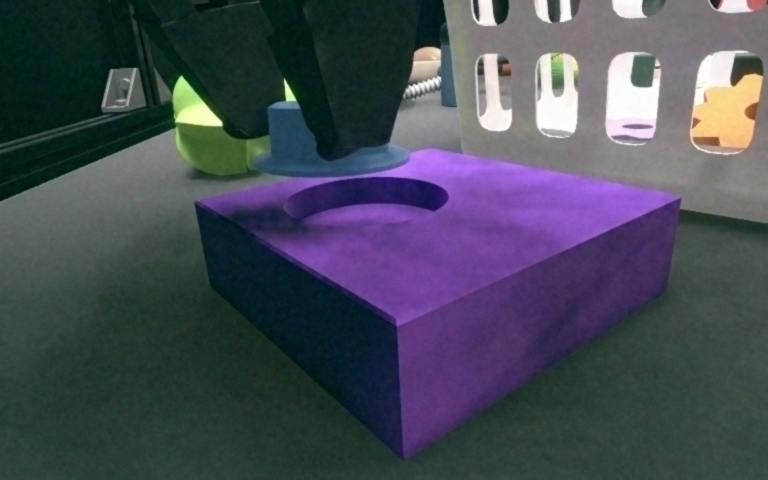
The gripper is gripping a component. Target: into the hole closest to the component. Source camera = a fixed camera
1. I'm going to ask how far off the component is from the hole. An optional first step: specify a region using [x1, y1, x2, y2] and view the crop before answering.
[100, 0, 480, 380]
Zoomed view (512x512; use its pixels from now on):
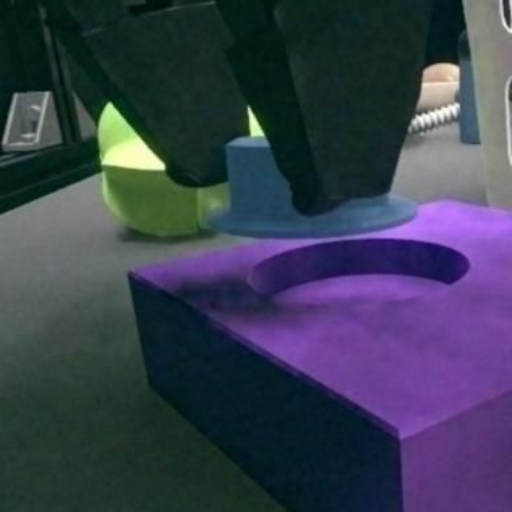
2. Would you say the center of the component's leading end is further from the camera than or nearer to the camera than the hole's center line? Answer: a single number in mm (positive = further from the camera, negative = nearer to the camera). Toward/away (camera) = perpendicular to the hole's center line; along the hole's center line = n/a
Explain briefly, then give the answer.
Lower end at (313, 218), hole at (358, 266)
Gap along the axis ≈ 10.5 mm
Pushed straight in, it lands at (319, 279)
Its miss has a component of 9.7 px nearer to the camera
Scale that way ≈ 1.73 px/mm
Offset = 9.7 / 1.73 = 5.6 mm
Final answer: -5.6
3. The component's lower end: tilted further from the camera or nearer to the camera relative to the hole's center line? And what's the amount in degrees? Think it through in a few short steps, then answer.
Lower end at (313, 218)
10 mm back along its center line: (309, 154)
If it were straight, that would be at (308, 155)
The difference has a component of 0.3 px further from the camera
At about 0.9 px/mm, that's 0.3 / 0.9 = 0.3 mm
Its rear end leans asin(0.3 / 10) = 2° that way, so its lower end points nearer to the camera
Final answer: 2 deg nearer
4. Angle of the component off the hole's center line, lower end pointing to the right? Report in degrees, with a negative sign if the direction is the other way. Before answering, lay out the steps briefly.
Lower end at (313, 218)
10 mm back along its center line: (309, 154)
If it were straight, that would be at (308, 155)
The difference has a component of 1.9 px to the right
At about 6.4 px/mm, that's 1.9 / 6.4 = 0.3 mm
Its rear end leans asin(0.3 / 10) = 2° that way, so its lower end points to the left
Final answer: -2
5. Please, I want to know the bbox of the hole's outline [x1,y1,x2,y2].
[247, 238, 469, 305]
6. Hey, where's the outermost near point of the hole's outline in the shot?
(364, 303)
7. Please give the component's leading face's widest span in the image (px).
212
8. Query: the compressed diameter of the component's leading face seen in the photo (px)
41
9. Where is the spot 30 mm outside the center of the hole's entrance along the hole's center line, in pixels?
(346, 86)
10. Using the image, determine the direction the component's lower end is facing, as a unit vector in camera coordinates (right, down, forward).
[0.03, 0.94, 0.34]
